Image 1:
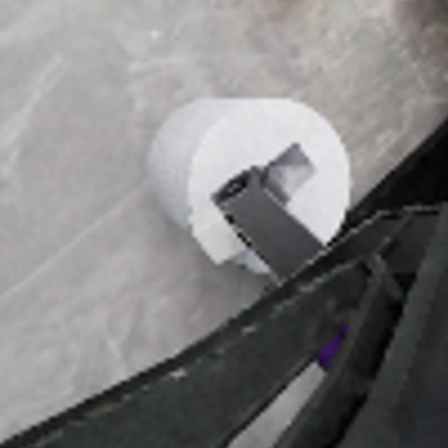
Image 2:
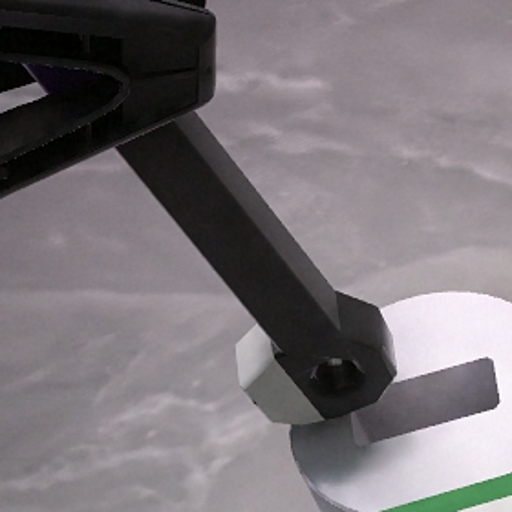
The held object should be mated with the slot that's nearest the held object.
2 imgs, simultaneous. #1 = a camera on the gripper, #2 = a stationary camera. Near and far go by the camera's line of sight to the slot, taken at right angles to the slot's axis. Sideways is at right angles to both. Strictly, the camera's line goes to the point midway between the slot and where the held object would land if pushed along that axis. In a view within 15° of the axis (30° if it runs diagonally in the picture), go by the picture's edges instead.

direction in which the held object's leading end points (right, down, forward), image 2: [0.43, 0.54, 0.72]

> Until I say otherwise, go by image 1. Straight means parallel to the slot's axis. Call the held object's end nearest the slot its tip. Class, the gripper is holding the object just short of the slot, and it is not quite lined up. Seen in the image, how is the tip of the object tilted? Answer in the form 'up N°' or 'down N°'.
up 7.7°

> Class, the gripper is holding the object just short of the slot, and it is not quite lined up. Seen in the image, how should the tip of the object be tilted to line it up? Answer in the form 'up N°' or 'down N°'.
down 7.7°
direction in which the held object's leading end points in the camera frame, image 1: [-0.16, -0.08, 0.98]
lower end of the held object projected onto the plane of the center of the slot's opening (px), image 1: [229, 200]
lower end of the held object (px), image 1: [232, 201]
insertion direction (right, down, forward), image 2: [0.28, 0.59, 0.76]
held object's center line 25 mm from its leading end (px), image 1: [256, 230]
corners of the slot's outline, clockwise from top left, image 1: [227, 198], [295, 139], [318, 171], [251, 231]
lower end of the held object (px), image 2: [347, 392]

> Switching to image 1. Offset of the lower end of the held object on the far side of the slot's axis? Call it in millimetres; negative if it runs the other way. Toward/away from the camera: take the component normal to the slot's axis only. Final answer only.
-9.8

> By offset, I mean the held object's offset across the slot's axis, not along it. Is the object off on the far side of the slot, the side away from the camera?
No
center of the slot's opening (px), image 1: [273, 184]
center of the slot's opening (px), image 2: [423, 401]
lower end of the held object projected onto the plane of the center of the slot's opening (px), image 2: [350, 399]

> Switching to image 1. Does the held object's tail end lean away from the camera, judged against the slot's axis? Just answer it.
no
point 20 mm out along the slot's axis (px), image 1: [308, 195]
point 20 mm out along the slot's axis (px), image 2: [386, 321]
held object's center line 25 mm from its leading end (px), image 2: [273, 300]

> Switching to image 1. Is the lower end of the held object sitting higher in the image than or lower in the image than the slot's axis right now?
lower

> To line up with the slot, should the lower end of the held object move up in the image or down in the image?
up
